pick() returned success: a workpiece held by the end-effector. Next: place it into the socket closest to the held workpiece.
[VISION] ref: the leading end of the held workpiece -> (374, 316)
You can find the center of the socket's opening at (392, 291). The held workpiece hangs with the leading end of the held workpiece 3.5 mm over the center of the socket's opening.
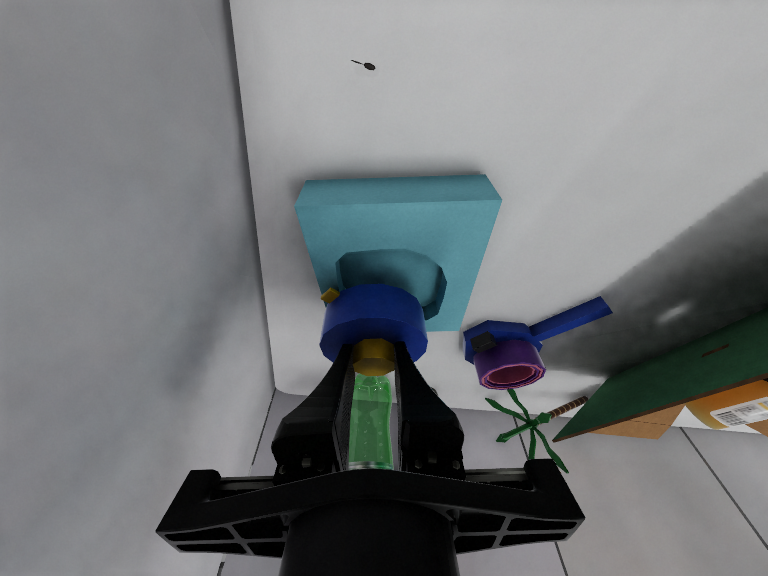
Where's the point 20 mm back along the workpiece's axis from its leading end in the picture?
(374, 340)
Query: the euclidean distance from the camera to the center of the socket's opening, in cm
17.3 cm
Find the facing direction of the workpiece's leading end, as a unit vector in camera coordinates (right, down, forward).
[-0.02, -0.74, 0.67]
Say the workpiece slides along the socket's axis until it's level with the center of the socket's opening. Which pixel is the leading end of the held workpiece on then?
(374, 312)
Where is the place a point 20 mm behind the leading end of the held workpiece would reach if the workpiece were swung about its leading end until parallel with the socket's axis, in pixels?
(373, 340)
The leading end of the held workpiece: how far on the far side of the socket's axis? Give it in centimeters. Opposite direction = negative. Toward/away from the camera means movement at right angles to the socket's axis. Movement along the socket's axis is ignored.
2.4
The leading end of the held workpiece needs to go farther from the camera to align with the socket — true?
no
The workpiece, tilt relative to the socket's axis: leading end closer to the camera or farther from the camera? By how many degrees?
0.9° closer
